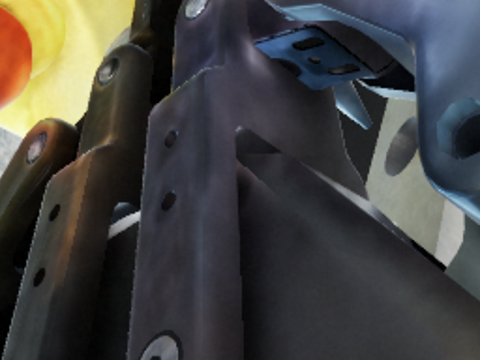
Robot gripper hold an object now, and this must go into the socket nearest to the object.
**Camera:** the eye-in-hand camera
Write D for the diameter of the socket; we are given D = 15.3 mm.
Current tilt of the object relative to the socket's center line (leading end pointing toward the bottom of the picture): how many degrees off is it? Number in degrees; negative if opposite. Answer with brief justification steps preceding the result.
Leading end at [369, 126]
10 mm back along its center line: [342, 93]
If it were straight, that would be at [331, 105]
The difference has a component of 15.0 px toward the top of the picture
At about 4.46 px/mm, that's 15.0 / 4.46 = 3.4 mm
Its tail end leans asin(3.4 / 10) = 20° that way, so its leading end points toward the bottom of the picture
So: 20

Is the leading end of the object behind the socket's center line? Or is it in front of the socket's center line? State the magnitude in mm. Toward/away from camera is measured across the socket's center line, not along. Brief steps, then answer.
Leading end at [369, 126], socket at [403, 145]
Gap along the axis ≈ 9.2 mm
Pushed straight in, it lands at [403, 145]
Its miss has a component of 0.4 px away from the viewer
Scale that way ≈ 1.73 px/mm
Offset = 0.4 / 1.73 = 0.2 mm
So: 0.2 mm behind

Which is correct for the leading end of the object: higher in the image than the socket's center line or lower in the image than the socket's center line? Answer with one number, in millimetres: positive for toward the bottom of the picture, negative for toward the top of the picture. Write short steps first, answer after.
Leading end at [369, 126], socket at [403, 145]
Gap along the axis ≈ 9.2 mm
Pushed straight in, it lands at [403, 145]
Its miss has a component of 0.4 px toward the top of the picture
Scale that way ≈ 4.41 px/mm
Offset = 0.4 / 4.41 = 0.1 mm
So: -0.1

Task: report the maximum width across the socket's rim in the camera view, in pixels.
68

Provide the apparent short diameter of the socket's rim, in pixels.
26

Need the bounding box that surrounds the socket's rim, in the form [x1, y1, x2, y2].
[384, 115, 423, 176]
